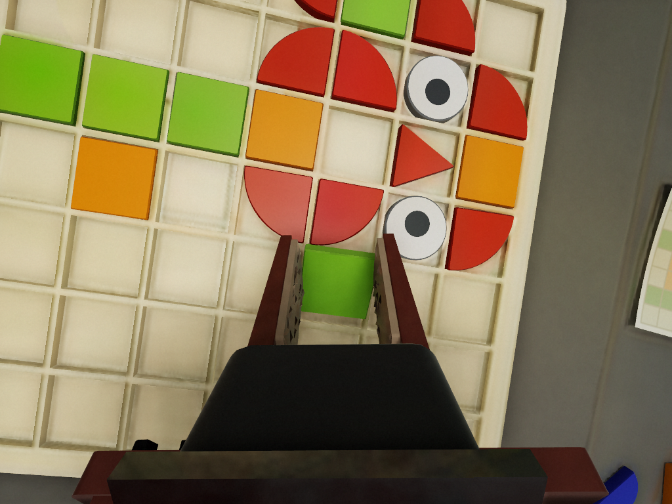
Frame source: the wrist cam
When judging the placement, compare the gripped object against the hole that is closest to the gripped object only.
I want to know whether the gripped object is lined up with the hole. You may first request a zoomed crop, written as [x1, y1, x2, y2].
[250, 170, 430, 350]
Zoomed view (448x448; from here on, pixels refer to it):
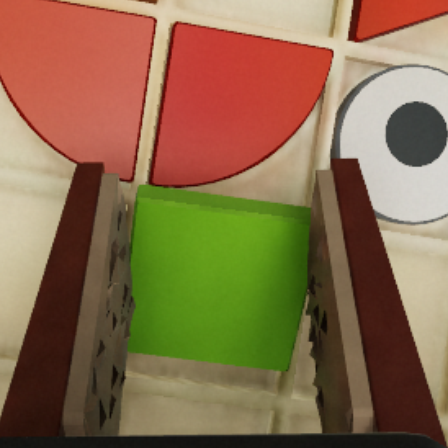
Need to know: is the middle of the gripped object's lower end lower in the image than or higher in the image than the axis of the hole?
higher
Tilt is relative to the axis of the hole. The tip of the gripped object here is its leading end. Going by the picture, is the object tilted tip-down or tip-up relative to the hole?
tip-up
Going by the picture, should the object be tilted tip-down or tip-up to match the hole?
tip-down
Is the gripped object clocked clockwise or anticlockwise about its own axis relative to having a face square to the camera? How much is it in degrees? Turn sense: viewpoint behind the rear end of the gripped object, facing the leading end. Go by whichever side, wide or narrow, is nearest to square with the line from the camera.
clockwise, 8.1 degrees
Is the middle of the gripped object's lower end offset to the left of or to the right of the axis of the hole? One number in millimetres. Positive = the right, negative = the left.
-0.2
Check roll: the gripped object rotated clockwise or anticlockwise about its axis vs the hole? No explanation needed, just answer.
anticlockwise
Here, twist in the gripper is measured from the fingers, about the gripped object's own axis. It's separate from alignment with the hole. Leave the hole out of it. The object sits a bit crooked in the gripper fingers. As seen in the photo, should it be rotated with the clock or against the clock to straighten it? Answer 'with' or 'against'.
against
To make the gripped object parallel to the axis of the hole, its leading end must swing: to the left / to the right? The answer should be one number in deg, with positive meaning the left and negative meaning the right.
6.9
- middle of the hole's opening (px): [210, 302]
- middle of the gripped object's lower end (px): [216, 274]
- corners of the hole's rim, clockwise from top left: [142, 206], [304, 231], [277, 397], [114, 375]
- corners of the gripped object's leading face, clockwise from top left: [138, 183], [320, 208], [286, 355], [120, 334]
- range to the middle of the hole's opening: 13.3 cm
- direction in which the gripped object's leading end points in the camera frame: [0.01, -0.46, 0.89]
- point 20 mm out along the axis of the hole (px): [228, 324]
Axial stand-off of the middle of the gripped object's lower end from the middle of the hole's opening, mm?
Hard to tell from nearly end-on: about 5 to 19 mm. A side view would settle it.
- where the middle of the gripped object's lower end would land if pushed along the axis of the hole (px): [209, 268]
